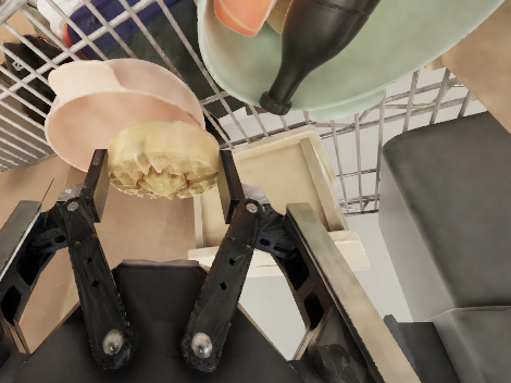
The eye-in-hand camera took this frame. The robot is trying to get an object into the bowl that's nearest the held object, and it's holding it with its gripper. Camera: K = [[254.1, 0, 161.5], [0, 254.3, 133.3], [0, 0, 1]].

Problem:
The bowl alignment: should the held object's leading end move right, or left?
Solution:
left
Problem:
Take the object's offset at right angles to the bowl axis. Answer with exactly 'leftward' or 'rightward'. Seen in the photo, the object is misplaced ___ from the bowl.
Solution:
rightward
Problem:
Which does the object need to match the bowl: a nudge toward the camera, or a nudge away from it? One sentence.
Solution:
It needs a nudge away from the camera.
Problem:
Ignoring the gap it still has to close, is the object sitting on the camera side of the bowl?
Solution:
Yes
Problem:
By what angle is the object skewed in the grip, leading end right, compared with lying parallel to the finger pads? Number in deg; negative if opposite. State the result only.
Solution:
0.7
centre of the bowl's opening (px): (127, 147)
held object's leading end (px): (163, 150)
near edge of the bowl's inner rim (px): (126, 92)
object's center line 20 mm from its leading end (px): (162, 177)
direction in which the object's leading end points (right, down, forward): [0.03, -0.83, 0.56]
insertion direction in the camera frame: [0.03, -0.81, 0.59]
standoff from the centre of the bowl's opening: 12 mm
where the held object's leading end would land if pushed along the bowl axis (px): (163, 136)
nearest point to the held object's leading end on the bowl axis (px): (126, 160)
